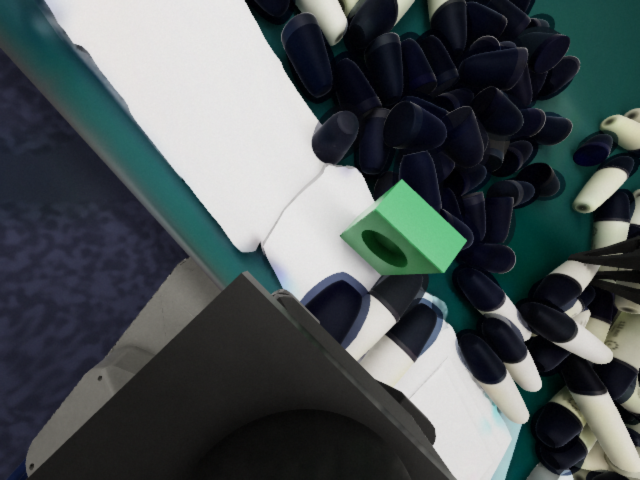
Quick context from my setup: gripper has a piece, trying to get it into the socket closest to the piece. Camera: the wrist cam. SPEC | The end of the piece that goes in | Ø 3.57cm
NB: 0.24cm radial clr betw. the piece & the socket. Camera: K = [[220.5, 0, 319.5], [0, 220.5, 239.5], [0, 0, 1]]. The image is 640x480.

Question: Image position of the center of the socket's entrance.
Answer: (383,249)

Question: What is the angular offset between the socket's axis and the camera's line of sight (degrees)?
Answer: 67 deg

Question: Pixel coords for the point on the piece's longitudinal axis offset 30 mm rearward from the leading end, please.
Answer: (327,317)

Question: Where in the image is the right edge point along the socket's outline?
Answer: (405,266)

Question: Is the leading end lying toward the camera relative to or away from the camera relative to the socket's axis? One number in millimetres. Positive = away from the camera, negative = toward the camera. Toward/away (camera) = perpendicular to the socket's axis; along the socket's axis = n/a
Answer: -7

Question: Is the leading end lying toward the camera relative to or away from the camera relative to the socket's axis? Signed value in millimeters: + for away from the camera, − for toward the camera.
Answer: -7

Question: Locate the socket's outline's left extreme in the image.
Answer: (361,232)

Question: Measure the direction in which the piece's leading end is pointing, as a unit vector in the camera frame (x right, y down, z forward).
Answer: [0.67, -0.70, 0.26]

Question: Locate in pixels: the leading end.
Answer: (356,283)

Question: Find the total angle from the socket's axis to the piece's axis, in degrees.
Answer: 1 deg
